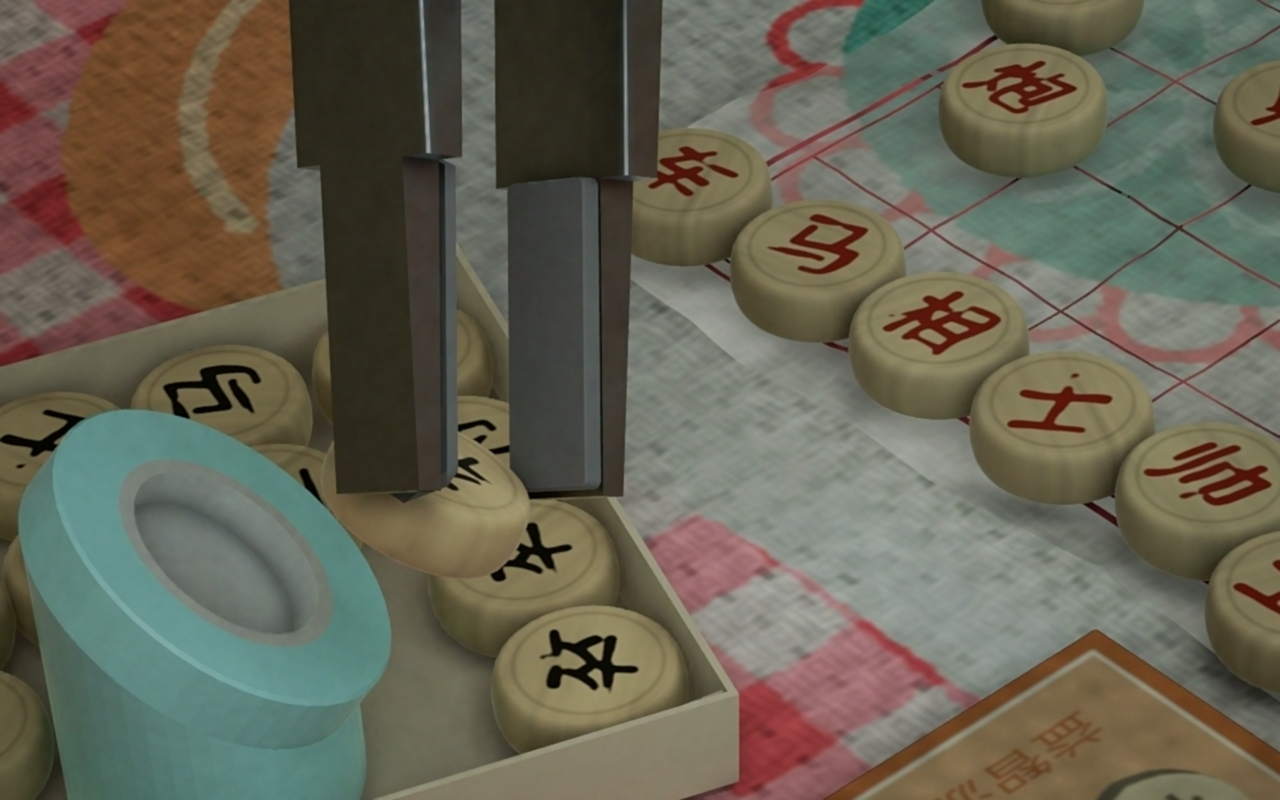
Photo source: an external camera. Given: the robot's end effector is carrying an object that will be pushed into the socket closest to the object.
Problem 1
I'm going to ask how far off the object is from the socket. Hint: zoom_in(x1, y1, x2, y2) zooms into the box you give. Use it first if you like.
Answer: zoom_in(100, 300, 600, 800)
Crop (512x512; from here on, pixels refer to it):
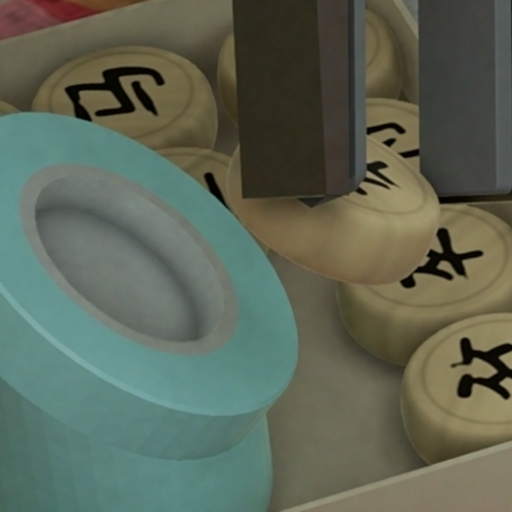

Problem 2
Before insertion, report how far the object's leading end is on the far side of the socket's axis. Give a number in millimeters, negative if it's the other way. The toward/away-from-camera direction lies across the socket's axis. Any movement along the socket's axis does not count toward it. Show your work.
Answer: Leading end at [315, 233], socket at [130, 258]
Gap along the axis ≈ 27.7 mm
Pushed straight in, it lands at [203, 370]
Its miss has a component of 42.1 px to the near side
Scale that way ≈ 3.91 px/mm
Offset = 42.1 / 3.91 = 10.8 mm
=> -10.8

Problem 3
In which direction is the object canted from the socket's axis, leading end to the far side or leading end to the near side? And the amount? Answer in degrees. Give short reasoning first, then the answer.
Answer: Leading end at [315, 233]
10 mm back along its center line: [347, 171]
If it were straight, that would be at [357, 182]
The difference has a component of 4.0 px to the far side
At about 3.72 px/mm, that's 4.0 / 3.72 = 1.1 mm
Its back end leans asin(1.1 / 10) = 6° that way, so its leading end points to the near side
=> near side, 6°

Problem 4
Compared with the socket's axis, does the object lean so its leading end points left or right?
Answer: right

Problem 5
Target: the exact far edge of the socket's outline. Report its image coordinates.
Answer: [167, 214]

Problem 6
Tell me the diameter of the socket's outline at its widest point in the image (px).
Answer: 221 px

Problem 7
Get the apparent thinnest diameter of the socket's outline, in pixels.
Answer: 117 px

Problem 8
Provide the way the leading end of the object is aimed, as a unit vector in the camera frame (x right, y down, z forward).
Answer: [-0.43, 0.83, 0.35]

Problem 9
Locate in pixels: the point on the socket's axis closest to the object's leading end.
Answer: [239, 120]
